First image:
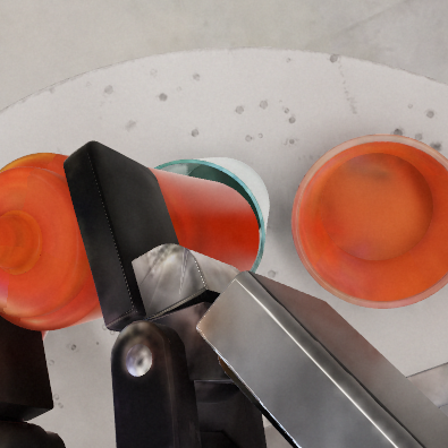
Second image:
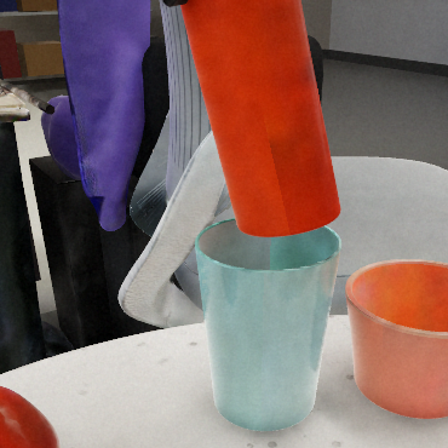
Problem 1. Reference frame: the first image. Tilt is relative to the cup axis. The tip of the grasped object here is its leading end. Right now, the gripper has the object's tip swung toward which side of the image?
Right

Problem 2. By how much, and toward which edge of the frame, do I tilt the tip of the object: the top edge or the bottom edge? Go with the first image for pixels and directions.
5.9° toward the top edge

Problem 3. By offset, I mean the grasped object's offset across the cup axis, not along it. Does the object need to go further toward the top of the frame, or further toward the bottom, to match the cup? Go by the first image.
Further toward the bottom

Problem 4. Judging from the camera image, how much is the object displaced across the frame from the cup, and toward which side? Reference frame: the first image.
7.0 mm toward the right
